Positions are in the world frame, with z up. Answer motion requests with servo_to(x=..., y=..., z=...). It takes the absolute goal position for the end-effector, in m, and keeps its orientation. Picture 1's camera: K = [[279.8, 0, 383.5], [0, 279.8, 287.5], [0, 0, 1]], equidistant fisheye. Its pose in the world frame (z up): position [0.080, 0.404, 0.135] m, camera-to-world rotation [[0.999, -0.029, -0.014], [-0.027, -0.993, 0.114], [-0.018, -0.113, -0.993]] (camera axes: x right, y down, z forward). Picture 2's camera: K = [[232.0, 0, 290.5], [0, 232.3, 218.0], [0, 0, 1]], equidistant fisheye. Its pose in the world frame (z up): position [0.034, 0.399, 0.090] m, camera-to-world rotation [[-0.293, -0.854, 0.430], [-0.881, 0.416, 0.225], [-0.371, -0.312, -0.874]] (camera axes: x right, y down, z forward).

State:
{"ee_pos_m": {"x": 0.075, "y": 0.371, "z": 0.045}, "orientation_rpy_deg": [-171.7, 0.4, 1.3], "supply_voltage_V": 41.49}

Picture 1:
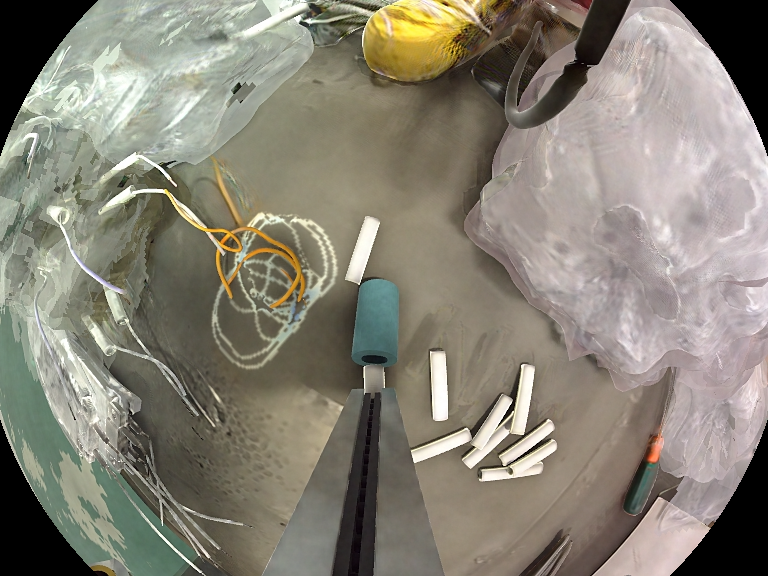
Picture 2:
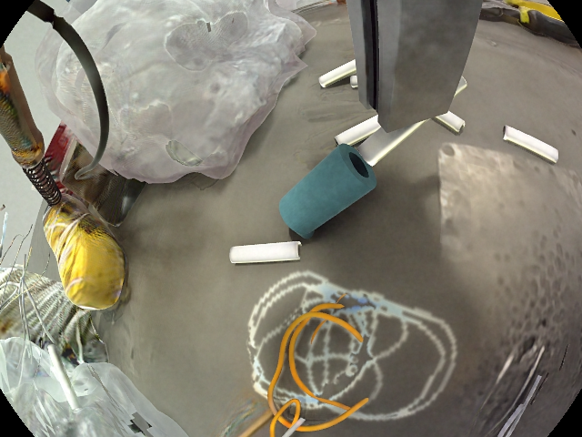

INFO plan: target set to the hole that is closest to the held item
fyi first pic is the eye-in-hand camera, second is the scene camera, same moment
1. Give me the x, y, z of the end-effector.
{"x": 0.075, "y": 0.371, "z": 0.045}
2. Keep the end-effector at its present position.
servo_to(x=0.075, y=0.371, z=0.045)
